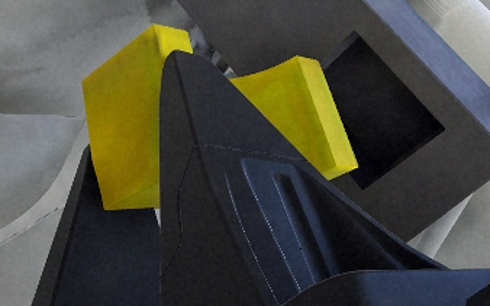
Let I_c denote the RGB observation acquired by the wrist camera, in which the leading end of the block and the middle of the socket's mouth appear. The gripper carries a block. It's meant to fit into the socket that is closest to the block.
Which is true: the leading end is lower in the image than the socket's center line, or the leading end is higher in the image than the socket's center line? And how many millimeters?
Lower, 4.2 mm

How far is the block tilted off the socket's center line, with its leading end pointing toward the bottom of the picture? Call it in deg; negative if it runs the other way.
17

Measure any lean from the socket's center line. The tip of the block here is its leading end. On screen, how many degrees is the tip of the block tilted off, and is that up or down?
17°, down

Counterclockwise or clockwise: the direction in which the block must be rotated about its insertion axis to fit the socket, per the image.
counterclockwise

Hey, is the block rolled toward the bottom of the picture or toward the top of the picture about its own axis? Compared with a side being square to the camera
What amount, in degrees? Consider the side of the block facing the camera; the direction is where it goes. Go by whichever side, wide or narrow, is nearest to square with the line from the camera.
Up, 28°

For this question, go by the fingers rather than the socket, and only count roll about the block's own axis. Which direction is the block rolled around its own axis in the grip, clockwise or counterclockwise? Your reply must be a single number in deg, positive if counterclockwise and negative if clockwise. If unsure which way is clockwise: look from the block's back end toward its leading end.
-10

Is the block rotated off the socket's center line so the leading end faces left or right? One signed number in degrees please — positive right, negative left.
12

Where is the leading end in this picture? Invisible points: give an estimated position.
(300, 131)

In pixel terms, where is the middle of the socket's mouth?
(359, 111)

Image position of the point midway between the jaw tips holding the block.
(143, 98)

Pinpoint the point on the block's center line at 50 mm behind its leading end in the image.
(167, 120)

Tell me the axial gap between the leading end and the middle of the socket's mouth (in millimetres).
14.1 mm

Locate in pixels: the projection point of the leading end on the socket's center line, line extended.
(340, 125)

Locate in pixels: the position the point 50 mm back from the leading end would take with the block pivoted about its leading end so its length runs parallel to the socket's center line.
(193, 199)

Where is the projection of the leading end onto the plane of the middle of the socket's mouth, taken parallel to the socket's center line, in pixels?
(321, 117)
